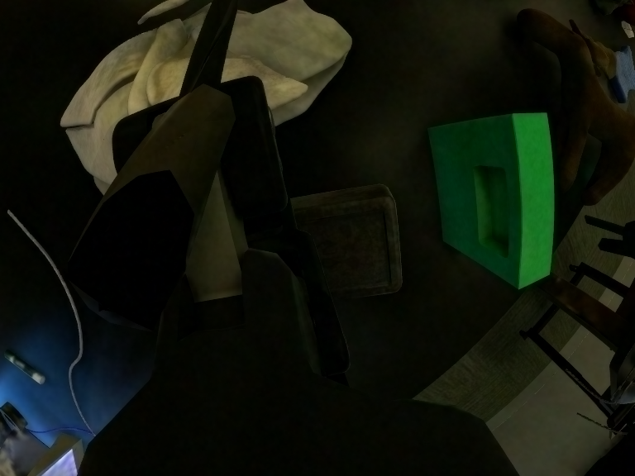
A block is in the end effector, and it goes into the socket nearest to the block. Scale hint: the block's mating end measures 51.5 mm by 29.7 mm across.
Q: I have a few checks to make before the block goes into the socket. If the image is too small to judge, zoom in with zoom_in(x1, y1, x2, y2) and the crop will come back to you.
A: zoom_in(270, 50, 560, 340)
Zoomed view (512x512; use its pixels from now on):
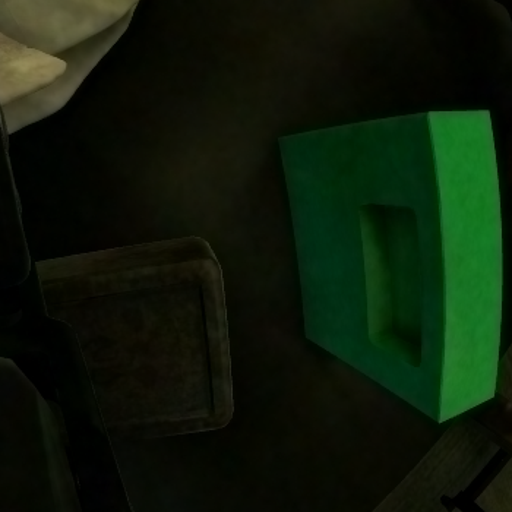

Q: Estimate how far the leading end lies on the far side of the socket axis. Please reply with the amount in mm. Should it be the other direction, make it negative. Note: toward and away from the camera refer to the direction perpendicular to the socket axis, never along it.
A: -5.8

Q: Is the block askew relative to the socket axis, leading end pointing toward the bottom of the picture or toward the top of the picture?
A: down

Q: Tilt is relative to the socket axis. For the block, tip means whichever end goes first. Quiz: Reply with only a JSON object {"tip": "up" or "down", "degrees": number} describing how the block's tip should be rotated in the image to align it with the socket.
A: {"tip": "up", "degrees": 6.1}

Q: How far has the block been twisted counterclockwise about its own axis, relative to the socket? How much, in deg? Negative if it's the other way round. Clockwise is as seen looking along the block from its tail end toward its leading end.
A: -4.6

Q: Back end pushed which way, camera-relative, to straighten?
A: Toward the camera.

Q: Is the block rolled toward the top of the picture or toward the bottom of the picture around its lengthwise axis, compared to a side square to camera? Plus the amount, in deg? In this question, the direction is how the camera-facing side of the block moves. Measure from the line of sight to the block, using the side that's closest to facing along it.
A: down, 23.5°
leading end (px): (224, 328)
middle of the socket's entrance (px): (391, 282)
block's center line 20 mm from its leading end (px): (157, 337)
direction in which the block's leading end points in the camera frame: [0.97, -0.14, -0.18]

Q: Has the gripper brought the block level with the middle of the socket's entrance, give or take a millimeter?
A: no
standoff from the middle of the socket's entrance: 66.4 mm
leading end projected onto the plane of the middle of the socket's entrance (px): (401, 281)
